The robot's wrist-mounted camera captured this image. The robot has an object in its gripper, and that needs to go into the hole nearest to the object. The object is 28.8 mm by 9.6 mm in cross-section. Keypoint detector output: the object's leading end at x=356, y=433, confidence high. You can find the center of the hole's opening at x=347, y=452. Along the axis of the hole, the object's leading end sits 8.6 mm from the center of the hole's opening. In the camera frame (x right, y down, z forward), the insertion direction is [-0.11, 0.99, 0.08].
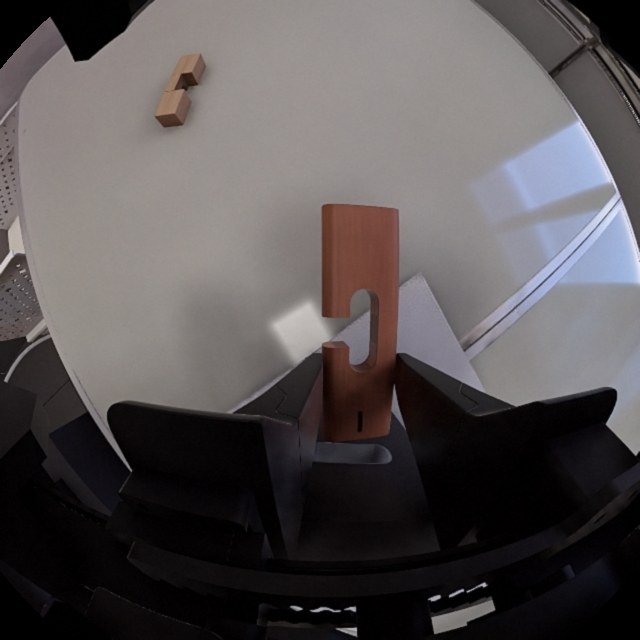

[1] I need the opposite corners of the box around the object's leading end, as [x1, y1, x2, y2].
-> [321, 425, 389, 442]
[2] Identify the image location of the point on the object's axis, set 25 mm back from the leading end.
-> x=358, y=378
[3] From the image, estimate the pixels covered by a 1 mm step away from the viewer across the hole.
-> 1.2
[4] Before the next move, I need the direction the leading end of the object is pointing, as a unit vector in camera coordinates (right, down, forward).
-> [0.00, 0.99, 0.16]
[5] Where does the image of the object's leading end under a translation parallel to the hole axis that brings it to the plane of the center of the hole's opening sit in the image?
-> x=353, y=450
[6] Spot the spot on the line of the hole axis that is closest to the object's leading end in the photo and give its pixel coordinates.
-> x=350, y=435
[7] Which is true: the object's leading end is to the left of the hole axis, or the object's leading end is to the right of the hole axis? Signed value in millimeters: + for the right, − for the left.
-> 2.0
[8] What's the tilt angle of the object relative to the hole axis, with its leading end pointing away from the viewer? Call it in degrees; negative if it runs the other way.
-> 6
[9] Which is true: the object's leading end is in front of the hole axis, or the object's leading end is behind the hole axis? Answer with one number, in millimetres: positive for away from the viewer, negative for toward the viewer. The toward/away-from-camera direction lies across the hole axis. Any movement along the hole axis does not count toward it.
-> 2.6
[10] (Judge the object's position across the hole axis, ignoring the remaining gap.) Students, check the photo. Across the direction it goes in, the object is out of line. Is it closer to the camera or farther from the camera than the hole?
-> Farther
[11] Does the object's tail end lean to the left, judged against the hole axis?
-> yes
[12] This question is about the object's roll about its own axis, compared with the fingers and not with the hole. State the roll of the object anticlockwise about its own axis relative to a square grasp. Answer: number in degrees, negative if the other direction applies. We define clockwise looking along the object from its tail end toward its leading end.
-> 9
